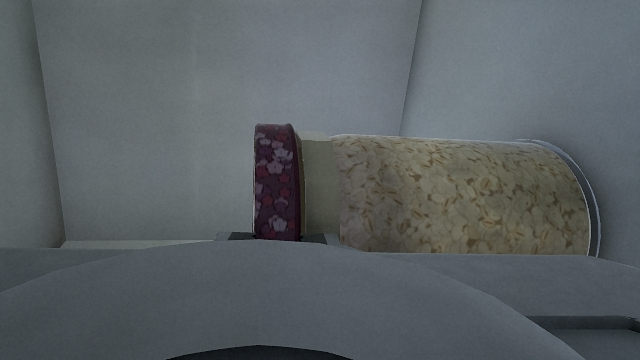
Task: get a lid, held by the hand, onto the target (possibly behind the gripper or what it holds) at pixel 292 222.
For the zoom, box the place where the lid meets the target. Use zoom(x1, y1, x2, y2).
zoom(140, 0, 490, 350)
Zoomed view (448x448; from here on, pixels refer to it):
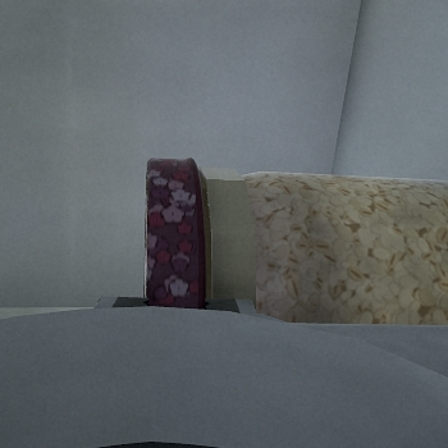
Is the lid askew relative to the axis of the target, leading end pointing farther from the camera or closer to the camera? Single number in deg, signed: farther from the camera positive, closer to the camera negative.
-1
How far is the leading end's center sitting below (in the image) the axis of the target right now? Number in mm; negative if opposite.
1
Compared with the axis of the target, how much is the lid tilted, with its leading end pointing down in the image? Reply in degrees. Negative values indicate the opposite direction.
-1
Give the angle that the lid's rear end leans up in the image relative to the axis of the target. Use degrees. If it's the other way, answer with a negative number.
-1
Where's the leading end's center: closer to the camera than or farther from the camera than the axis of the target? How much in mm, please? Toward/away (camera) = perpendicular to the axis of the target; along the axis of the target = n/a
Unclear from this view: somewhere between 10 mm closer and 8 mm farther. I'd look again from closer, or from another side.
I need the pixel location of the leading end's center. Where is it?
(190, 285)
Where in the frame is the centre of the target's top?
(194, 284)
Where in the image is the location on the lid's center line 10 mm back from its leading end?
(165, 285)
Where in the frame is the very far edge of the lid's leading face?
(180, 285)
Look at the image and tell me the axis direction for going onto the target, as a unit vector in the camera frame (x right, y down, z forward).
[0.98, 0.03, 0.19]
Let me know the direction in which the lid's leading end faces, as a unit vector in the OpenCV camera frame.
[0.98, 0.02, 0.18]
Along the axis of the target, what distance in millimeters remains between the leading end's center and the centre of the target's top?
2 mm
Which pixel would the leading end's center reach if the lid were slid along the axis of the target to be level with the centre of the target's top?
(194, 285)
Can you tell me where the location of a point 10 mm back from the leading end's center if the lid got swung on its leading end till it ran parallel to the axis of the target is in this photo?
(165, 285)
